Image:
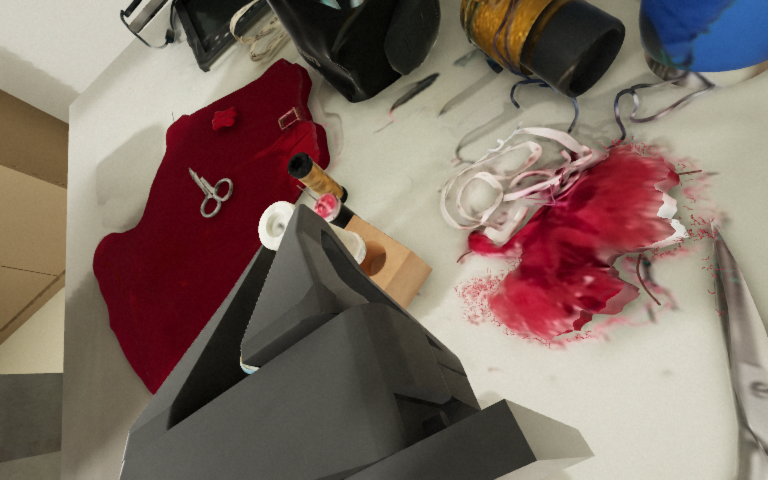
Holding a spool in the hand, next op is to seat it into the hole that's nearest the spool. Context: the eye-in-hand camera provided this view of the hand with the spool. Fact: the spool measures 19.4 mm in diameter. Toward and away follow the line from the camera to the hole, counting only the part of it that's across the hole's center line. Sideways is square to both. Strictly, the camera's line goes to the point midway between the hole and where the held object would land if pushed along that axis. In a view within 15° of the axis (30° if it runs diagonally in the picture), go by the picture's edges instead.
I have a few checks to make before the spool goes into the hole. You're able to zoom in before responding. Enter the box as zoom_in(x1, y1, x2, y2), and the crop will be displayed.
zoom_in(230, 150, 410, 330)
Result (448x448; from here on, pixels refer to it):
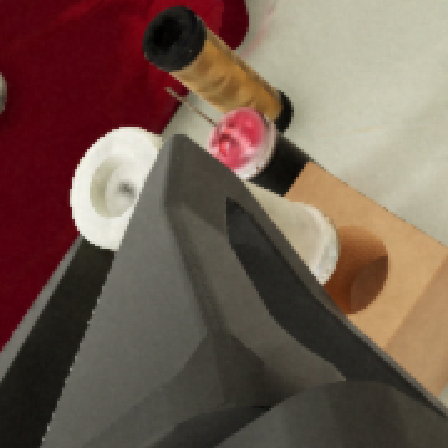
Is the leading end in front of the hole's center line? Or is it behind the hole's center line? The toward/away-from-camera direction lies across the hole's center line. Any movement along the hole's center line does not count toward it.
In front
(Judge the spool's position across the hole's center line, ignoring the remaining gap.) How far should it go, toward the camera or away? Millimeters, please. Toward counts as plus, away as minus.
-2 mm
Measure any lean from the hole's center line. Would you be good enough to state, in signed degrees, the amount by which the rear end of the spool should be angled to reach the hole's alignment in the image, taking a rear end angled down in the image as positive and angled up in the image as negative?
-6°
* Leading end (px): (302, 250)
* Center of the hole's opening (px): (346, 269)
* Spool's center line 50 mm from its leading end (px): (145, 196)
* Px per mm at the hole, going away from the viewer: 3.5
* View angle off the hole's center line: 31 degrees
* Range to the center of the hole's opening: 19.5 cm
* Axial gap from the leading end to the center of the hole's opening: 23 mm
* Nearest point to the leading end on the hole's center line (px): (299, 240)
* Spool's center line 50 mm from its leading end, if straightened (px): (152, 161)
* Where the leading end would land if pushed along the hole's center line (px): (349, 278)
